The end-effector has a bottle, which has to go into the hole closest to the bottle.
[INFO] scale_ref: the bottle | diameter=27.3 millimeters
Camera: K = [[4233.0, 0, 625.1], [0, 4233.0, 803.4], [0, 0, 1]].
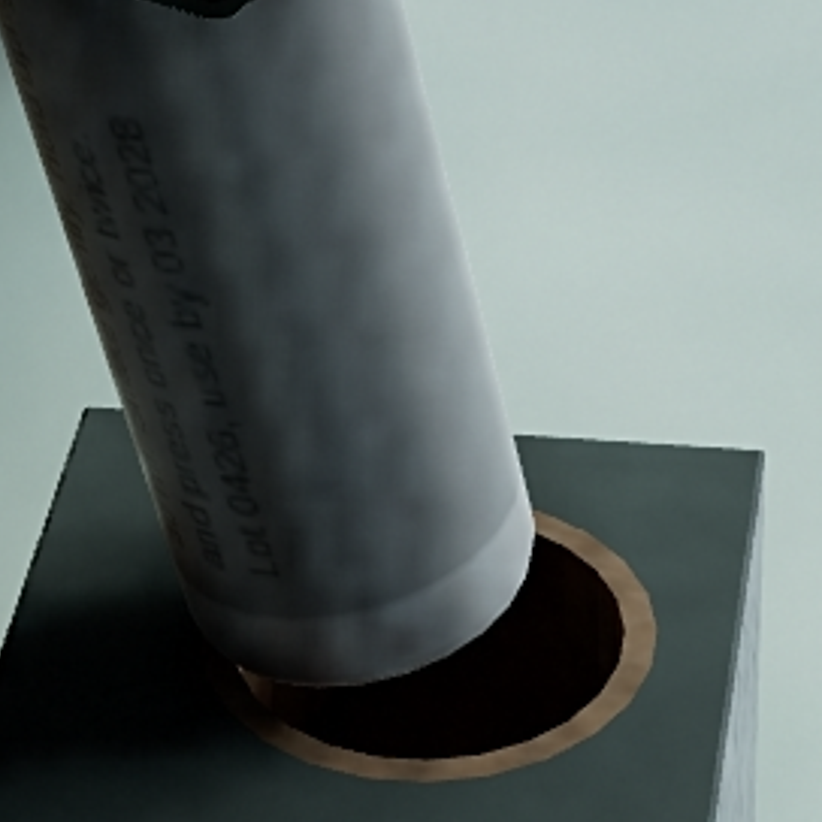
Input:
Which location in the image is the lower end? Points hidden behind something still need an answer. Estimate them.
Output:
(367, 581)

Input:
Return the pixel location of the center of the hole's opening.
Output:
(429, 633)

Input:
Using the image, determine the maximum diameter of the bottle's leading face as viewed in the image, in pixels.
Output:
345 px

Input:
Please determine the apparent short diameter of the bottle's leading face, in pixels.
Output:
212 px

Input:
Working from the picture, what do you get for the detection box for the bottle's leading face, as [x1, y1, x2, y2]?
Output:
[199, 471, 536, 697]

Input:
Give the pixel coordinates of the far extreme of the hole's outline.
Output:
(423, 514)

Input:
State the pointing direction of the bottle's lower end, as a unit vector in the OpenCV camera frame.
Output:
[0.18, 0.72, 0.67]

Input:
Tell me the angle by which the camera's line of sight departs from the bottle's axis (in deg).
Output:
52°

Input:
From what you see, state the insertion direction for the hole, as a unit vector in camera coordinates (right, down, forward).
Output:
[0.00, 0.75, 0.66]

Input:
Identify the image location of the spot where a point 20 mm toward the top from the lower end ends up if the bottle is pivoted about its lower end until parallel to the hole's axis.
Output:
(356, 368)

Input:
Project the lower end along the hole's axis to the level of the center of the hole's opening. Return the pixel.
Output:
(368, 603)

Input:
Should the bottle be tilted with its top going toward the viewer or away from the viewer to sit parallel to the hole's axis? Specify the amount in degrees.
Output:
Away, 1°

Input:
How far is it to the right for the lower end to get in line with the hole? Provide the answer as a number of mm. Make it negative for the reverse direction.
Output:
4.6

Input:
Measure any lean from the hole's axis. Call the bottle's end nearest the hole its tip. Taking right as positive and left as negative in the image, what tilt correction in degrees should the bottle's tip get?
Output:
-11°

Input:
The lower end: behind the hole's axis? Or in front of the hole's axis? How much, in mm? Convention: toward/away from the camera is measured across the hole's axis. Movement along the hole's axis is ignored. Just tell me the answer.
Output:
Behind, 3.9 mm
